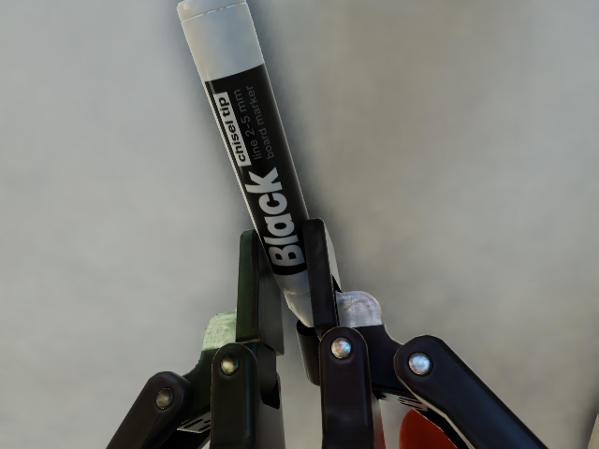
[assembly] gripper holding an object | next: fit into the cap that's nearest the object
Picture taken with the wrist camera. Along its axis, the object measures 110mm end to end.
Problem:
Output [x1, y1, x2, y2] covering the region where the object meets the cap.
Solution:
[220, 190, 400, 370]
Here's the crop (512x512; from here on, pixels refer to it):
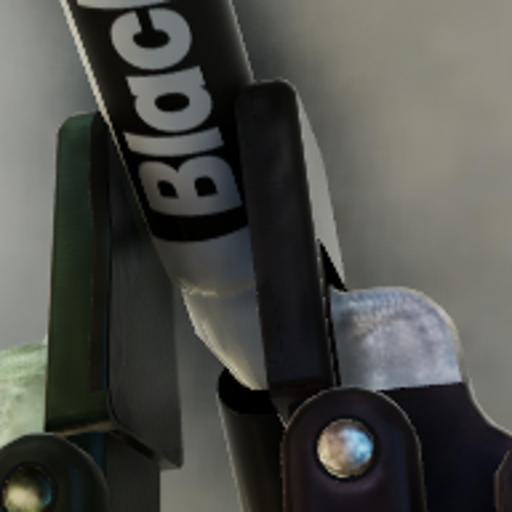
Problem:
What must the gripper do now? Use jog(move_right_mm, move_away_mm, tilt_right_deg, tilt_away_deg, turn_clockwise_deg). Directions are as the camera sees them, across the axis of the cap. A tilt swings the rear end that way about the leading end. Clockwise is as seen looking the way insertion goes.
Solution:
jog(0.3, 0.2, 2, 3, 0)
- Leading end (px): (266, 367)
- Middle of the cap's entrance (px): (271, 376)
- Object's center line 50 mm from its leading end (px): (158, 38)
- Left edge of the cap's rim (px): (218, 392)
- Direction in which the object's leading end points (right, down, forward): [0.26, 0.85, 0.45]
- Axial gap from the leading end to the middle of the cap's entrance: 1.8 mm
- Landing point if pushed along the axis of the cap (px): (269, 378)
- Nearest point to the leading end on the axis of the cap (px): (268, 366)
